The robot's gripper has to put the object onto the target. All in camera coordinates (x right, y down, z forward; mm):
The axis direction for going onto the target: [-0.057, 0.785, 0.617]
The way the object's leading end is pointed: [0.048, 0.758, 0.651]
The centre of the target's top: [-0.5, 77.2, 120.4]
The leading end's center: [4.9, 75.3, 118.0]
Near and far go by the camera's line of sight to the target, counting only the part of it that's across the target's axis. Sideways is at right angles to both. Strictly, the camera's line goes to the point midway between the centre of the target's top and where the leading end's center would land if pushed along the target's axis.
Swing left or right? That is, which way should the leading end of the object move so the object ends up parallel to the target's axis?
left
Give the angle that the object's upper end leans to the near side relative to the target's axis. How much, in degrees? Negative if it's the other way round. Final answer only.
4
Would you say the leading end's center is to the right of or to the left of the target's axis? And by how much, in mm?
5 mm right
